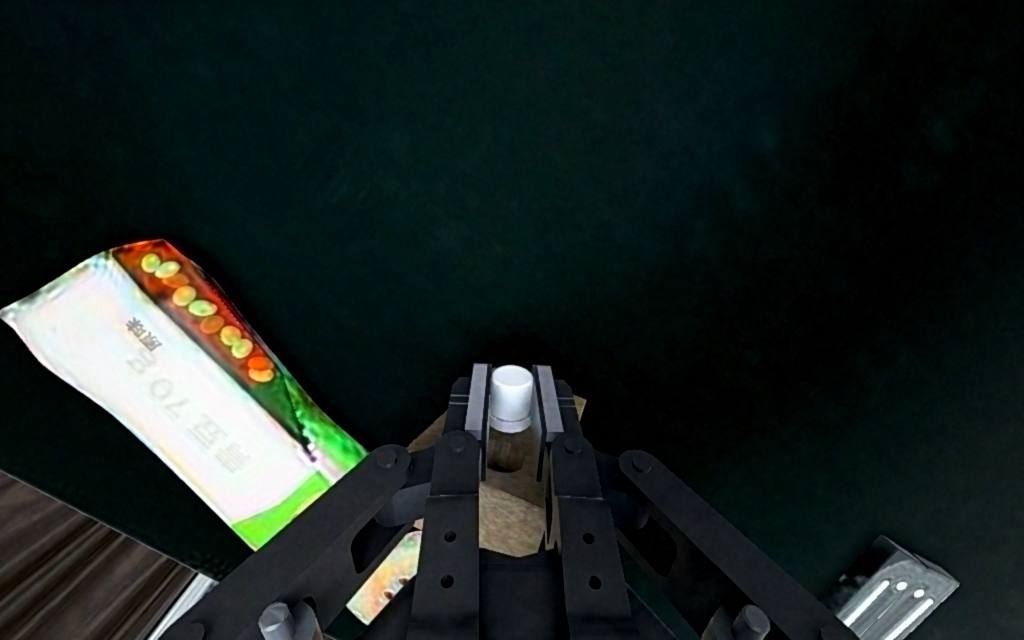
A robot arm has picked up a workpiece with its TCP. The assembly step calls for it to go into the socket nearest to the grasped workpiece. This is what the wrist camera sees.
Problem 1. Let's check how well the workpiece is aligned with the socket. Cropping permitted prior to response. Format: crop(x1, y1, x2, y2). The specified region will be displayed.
crop(450, 340, 600, 490)
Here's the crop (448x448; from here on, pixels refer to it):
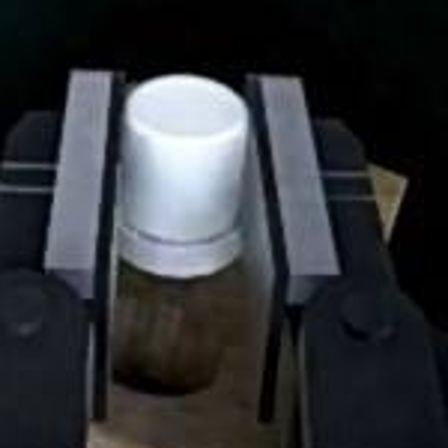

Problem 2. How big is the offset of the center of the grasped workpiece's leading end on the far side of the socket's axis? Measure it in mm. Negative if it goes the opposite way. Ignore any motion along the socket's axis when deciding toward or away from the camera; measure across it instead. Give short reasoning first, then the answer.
Leading end at (176, 229), socket at (148, 344)
Gap along the axis ≈ 12.1 mm
Pushed straight in, it lands at (154, 310)
Its miss has a component of 34.3 px away from the camera
Scale that way ≈ 4.45 px/mm
Offset = 34.3 / 4.45 = 7.7 mm
Answer: 7.7

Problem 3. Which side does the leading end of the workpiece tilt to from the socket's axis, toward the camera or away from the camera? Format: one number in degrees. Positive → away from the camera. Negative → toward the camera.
11

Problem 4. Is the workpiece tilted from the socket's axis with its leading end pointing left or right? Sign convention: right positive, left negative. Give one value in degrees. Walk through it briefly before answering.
Leading end at (176, 229)
10 mm back along its center line: (181, 166)
If it were straight, that would be at (194, 160)
The difference has a component of 11.2 px left
At about 7.96 px/mm, that's 11.2 / 7.96 = 1.4 mm
Its rear end leans asin(1.4 / 10) = 8° that way, so its leading end points right
Answer: 8

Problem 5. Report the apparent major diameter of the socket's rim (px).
160 px

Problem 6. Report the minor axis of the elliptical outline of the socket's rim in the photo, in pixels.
93 px

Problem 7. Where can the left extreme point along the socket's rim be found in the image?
(71, 321)

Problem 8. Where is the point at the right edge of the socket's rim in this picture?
(225, 366)

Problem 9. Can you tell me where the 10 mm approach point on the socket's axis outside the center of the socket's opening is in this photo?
(166, 275)

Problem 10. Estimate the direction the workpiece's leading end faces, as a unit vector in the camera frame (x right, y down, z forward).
[-0.07, 0.90, 0.44]
